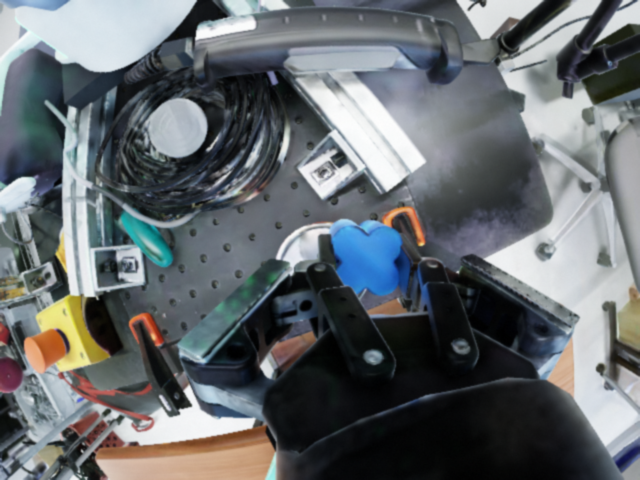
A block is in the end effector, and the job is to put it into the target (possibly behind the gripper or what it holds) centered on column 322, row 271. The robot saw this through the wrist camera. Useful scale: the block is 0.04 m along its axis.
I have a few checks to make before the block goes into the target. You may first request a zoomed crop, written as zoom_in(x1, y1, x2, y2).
zoom_in(210, 130, 440, 360)
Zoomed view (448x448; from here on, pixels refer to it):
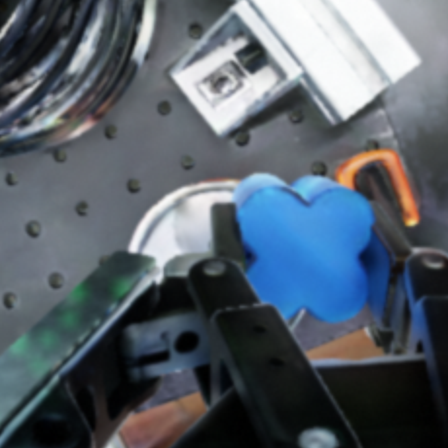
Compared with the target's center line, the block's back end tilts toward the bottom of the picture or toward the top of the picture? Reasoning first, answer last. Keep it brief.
Leading end at (286, 230)
30 mm back along its center line: (300, 249)
If it were straight, that would be at (296, 242)
The difference has a component of 6.9 px toward the bottom of the picture
At about 3.57 px/mm, that's 6.9 / 3.57 = 1.9 mm
Its back end leans asin(1.9 / 30) = 4° that way, so its leading end points toward the top of the picture
Answer: down
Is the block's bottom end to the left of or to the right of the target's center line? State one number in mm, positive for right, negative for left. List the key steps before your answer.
Leading end at (286, 230), target at (218, 275)
Gap along the axis ≈ 7.5 mm
Pushed straight in, it lands at (284, 228)
Its miss has a component of 65.8 px right
Scale that way ≈ 2.94 px/mm
Offset = 65.8 / 2.94 = 22.4 mm
Answer: 22.4
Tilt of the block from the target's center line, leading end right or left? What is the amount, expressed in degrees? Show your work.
Leading end at (286, 230)
30 mm back along its center line: (300, 249)
If it were straight, that would be at (296, 242)
The difference has a component of 4.6 px right
At about 3.57 px/mm, that's 4.6 / 3.57 = 1.3 mm
Its back end leans asin(1.3 / 30) = 2° that way, so its leading end points left
Answer: left, 2 degrees
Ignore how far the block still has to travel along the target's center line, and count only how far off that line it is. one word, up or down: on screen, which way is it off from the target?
up
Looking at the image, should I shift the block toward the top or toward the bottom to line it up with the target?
Shift it toward the bottom of the image.
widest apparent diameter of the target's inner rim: 167 px
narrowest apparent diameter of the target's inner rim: 162 px
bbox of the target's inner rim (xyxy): [134, 191, 302, 355]
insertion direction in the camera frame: [0.03, -0.08, 1.00]
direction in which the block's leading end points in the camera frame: [-0.01, -0.15, 0.99]
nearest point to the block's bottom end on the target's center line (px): (217, 279)
